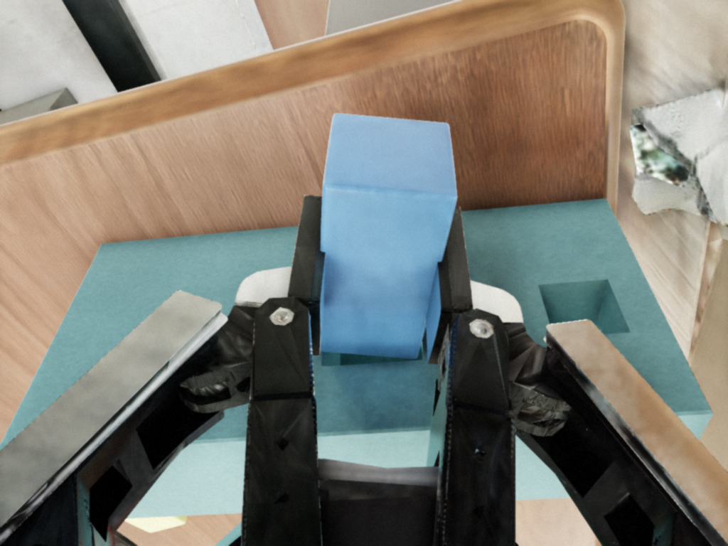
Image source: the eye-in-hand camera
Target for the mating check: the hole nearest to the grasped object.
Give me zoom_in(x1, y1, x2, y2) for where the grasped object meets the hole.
zoom_in(130, 80, 500, 450)
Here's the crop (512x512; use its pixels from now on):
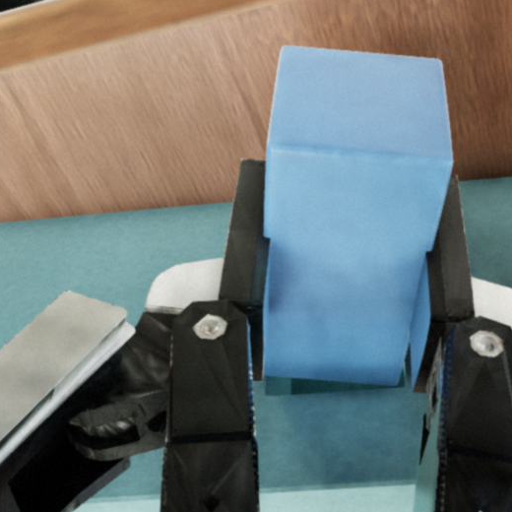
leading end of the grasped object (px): (331, 327)
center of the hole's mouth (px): (334, 336)
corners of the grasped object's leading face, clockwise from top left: (271, 272), (395, 283), (398, 388), (258, 376)
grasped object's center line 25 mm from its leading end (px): (341, 247)
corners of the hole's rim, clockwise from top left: (271, 291), (397, 281), (407, 387), (263, 396)
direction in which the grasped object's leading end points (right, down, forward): [-0.07, 0.69, 0.72]
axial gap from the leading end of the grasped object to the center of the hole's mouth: 3.1 mm
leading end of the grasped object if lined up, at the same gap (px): (333, 327)
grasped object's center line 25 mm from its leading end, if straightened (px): (317, 243)
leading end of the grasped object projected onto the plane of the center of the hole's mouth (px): (332, 336)
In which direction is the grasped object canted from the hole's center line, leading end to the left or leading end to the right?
left
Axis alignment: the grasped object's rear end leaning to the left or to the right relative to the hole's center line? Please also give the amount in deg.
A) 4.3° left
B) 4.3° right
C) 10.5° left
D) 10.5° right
D
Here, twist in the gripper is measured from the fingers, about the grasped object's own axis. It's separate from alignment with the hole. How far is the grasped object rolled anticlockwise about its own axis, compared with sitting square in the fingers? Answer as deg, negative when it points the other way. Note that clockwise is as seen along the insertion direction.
-0.7
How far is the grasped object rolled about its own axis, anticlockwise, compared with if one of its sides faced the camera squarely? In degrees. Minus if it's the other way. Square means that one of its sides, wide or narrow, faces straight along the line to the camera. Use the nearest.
3.3
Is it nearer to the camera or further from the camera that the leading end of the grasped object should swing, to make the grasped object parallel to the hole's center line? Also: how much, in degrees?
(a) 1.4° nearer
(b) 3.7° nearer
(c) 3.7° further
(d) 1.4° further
b
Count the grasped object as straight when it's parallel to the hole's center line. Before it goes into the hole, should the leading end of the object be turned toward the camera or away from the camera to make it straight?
toward
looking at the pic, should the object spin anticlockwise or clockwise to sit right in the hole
anticlockwise
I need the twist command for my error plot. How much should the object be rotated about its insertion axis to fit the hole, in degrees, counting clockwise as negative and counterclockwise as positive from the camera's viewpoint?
2.5°
